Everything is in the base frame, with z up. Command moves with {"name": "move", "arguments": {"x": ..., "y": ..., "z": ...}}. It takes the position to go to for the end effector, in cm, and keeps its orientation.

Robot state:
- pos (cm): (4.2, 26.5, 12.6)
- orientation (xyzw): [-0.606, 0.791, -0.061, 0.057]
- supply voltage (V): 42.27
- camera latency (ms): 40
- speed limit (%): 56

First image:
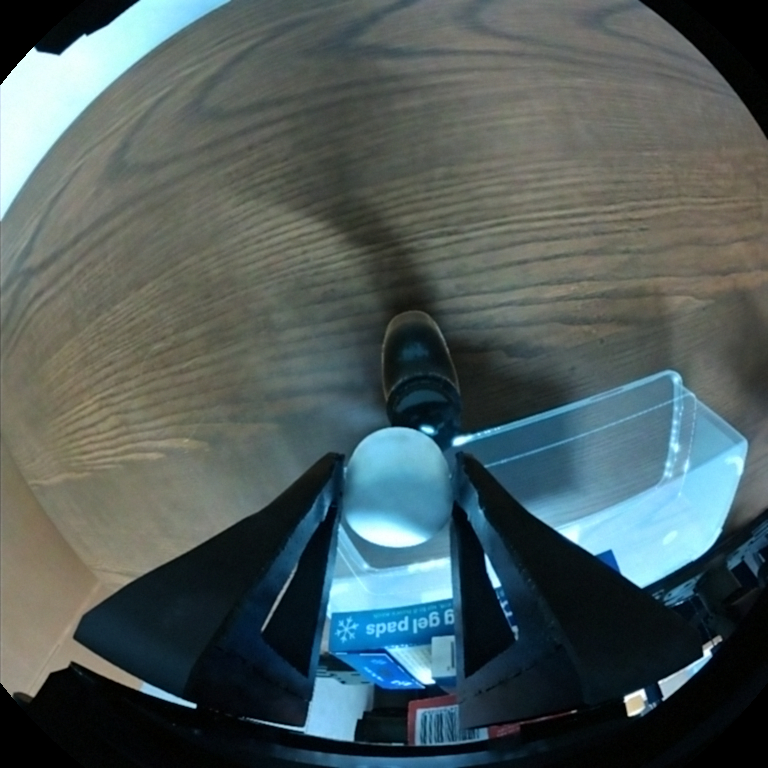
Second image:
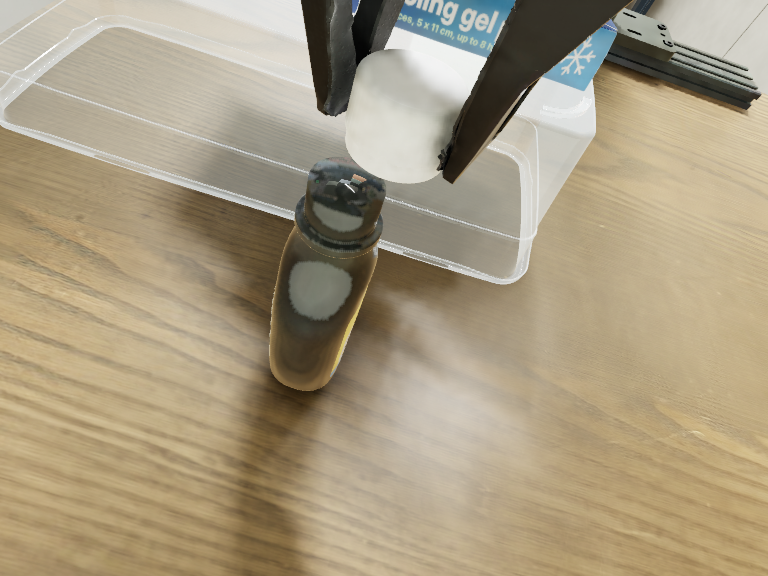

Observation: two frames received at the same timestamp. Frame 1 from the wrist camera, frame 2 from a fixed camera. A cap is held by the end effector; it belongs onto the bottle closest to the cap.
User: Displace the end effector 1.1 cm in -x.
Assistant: {"name": "move", "arguments": {"x": 3.1, "y": 26.5, "z": 12.6}}
